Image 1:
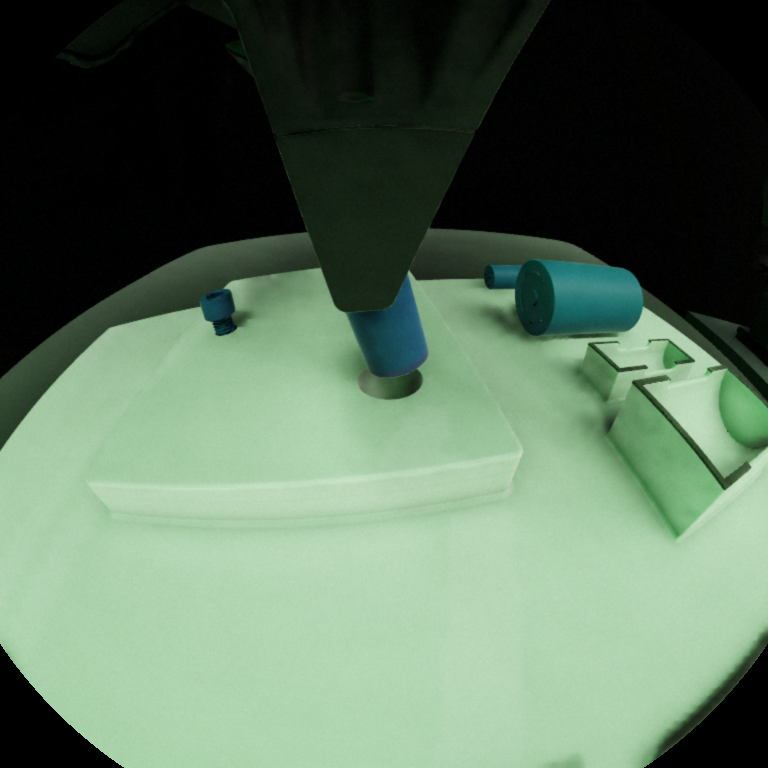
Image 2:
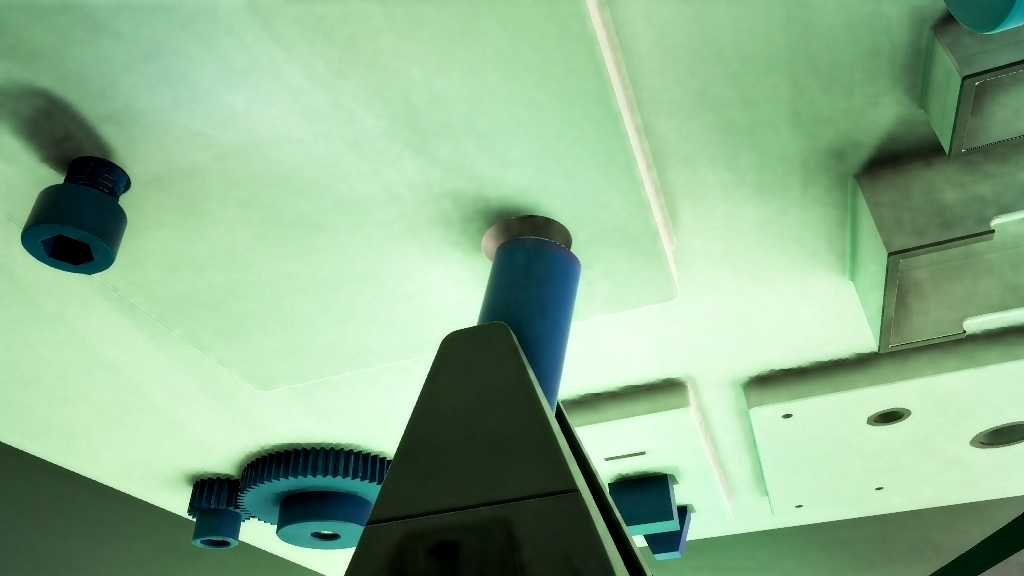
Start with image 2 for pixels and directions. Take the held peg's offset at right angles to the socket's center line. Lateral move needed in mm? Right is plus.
-2 mm
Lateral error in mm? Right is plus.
2 mm
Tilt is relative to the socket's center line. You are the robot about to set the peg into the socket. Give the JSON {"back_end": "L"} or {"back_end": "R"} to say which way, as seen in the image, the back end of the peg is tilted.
{"back_end": "L"}
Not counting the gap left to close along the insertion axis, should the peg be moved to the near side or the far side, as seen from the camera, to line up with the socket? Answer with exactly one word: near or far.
far
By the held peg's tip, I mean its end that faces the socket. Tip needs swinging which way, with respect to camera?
Away from the camera.
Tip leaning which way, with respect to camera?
Toward the camera.
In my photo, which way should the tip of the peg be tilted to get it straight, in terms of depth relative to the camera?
Away from the camera
